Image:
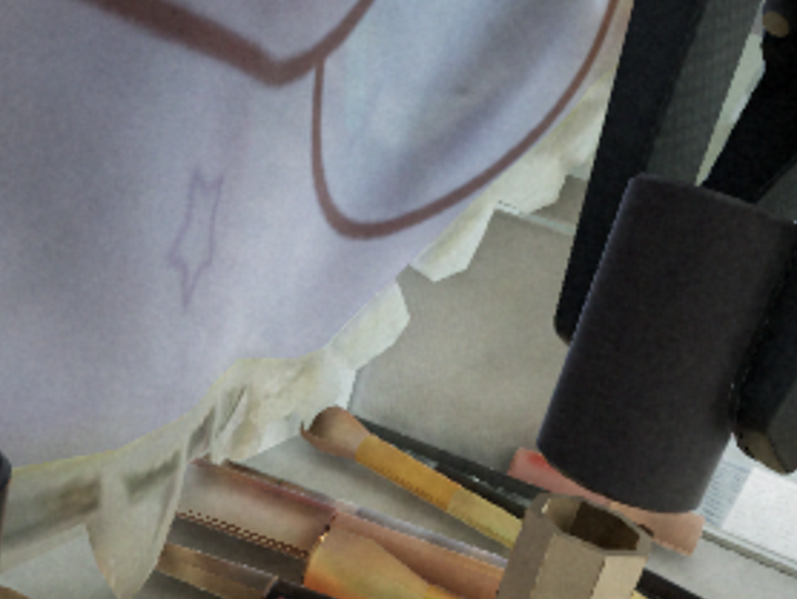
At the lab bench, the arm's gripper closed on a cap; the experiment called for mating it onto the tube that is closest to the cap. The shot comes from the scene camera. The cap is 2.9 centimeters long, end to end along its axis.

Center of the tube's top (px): (592, 523)
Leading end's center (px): (616, 475)
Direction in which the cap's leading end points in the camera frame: [-0.33, 0.91, 0.27]
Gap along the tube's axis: 5 mm
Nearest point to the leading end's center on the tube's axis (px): (610, 478)
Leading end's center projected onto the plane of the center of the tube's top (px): (598, 519)
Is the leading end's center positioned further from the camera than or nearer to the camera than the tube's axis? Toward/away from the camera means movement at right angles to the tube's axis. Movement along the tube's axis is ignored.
Further
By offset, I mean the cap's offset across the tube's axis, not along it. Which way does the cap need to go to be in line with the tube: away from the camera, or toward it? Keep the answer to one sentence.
It needs to go toward the camera.
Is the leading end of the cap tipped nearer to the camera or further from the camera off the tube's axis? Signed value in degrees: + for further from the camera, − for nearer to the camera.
-1
